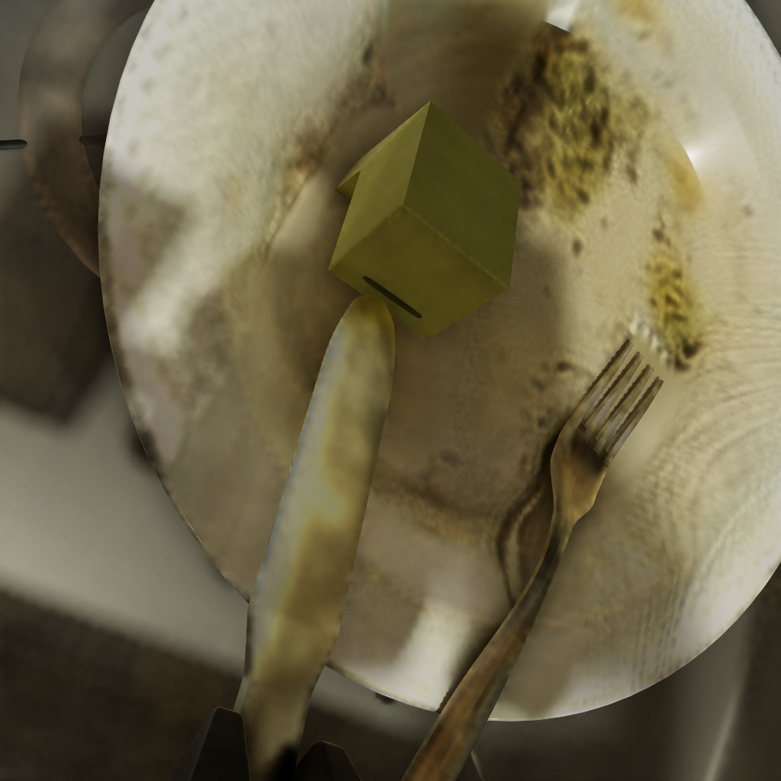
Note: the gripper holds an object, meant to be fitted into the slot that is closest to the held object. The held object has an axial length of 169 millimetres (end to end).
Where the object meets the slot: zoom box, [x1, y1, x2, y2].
[180, 30, 640, 490]
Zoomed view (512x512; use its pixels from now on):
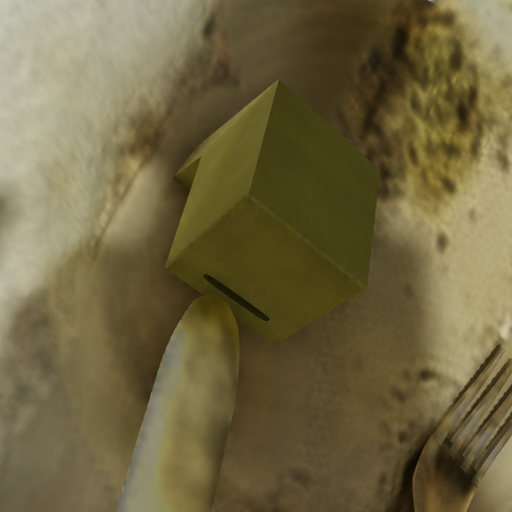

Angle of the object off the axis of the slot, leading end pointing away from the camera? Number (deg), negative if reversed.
1

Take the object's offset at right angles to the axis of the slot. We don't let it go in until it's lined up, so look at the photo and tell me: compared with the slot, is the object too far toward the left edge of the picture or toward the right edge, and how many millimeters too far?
Toward the left edge, 3.3 mm

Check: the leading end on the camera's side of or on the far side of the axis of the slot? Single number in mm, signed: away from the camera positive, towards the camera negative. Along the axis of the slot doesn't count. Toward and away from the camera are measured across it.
-6.1

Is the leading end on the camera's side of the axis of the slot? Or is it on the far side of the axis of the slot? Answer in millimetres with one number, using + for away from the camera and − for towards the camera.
-6.1

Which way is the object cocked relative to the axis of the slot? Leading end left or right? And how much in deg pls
0°

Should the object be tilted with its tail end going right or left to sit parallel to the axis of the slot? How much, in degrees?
0°
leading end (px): (221, 299)
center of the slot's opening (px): (236, 298)
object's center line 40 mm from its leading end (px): (178, 455)
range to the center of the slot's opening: 17.2 cm
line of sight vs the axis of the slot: 47°
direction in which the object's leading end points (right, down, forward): [0.18, -0.78, 0.59]
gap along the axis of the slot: 7.0 mm
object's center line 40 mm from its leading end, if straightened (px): (179, 458)
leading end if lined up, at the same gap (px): (231, 321)
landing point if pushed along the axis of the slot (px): (227, 275)
